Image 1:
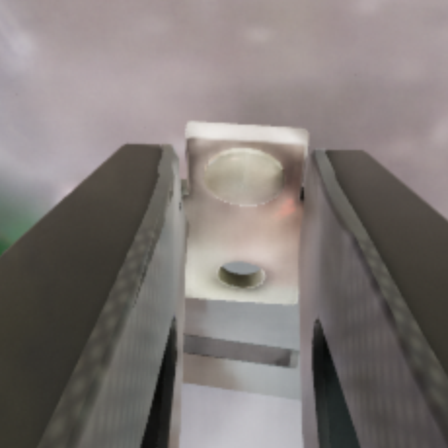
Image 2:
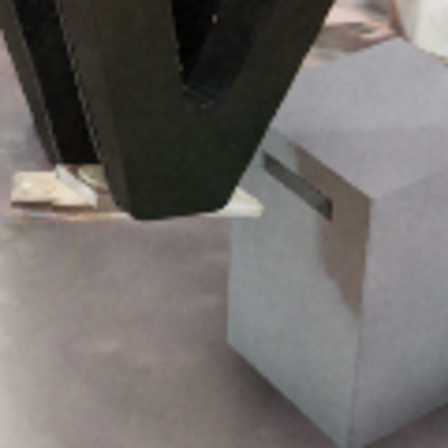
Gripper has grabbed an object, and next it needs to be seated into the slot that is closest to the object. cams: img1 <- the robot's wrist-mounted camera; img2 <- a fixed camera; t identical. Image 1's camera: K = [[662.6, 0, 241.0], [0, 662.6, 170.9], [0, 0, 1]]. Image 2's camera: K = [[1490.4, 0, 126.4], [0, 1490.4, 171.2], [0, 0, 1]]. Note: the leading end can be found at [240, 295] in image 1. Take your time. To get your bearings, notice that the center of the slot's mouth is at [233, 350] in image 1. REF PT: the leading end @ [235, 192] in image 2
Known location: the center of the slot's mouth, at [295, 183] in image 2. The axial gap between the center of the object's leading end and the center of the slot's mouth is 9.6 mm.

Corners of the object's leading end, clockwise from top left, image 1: [184, 284], [296, 292], [296, 306], [183, 298]
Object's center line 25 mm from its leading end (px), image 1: [246, 137]
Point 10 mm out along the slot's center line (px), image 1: [235, 281]
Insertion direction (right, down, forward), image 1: [-0.03, 0.90, 0.43]
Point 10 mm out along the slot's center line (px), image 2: [235, 208]
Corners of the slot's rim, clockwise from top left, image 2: [264, 151], [328, 199], [326, 217], [263, 169]
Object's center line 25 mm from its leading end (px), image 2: [78, 185]
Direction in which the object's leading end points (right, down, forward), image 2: [0.81, 0.05, 0.58]
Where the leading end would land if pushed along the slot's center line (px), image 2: [291, 169]
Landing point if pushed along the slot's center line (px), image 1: [237, 362]
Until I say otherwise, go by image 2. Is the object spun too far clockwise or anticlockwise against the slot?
anticlockwise
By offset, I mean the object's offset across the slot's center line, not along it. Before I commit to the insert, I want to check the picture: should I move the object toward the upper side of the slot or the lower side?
Move it toward the lower side in the picture.
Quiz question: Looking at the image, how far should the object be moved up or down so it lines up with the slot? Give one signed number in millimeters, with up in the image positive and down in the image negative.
-2 mm
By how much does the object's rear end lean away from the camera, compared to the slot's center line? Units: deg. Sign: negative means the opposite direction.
-12.7
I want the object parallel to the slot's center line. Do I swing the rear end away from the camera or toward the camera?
Away
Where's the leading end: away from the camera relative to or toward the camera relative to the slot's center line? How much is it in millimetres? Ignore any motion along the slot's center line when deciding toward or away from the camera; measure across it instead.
Toward, 1 mm
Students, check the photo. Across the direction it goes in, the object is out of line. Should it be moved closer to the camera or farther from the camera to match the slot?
Farther
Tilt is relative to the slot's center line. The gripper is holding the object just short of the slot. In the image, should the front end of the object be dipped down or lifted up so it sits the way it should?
up
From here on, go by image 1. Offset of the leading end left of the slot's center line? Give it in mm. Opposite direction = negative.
-1
